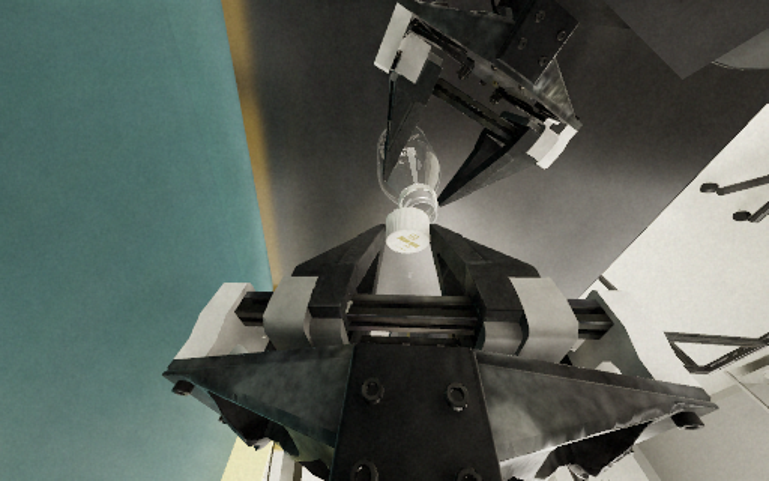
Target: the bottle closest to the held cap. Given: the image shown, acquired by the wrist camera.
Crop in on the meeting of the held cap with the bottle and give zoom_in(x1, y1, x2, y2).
zoom_in(340, 130, 500, 290)
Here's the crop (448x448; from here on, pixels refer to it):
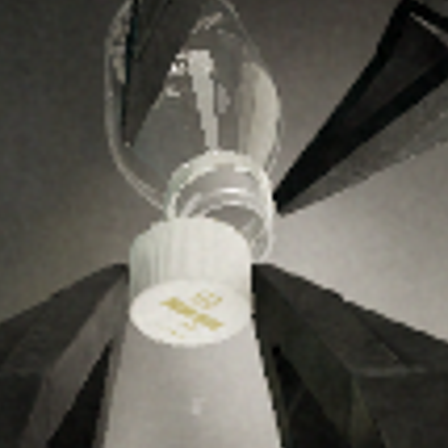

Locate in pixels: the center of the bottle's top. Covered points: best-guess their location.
[228, 241]

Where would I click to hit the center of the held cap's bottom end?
[189, 255]

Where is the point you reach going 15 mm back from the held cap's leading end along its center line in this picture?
[189, 304]

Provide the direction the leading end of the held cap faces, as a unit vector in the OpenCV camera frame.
[0.05, -0.83, 0.56]

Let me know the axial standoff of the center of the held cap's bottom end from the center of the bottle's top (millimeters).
10.3 mm

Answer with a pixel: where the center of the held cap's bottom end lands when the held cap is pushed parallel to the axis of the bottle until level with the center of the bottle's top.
[185, 235]

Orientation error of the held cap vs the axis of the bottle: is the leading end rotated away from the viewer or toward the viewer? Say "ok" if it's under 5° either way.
Toward

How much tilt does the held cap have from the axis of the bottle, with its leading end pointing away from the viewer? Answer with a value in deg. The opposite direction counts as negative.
-18

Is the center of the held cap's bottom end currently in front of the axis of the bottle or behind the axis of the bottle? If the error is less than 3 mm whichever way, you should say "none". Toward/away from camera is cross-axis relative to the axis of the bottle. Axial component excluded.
In front

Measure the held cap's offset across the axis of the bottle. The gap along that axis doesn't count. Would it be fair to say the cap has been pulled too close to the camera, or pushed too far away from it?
pulled

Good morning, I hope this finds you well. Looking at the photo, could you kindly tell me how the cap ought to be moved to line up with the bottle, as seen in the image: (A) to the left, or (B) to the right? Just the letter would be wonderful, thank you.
B

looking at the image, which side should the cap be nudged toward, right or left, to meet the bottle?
right
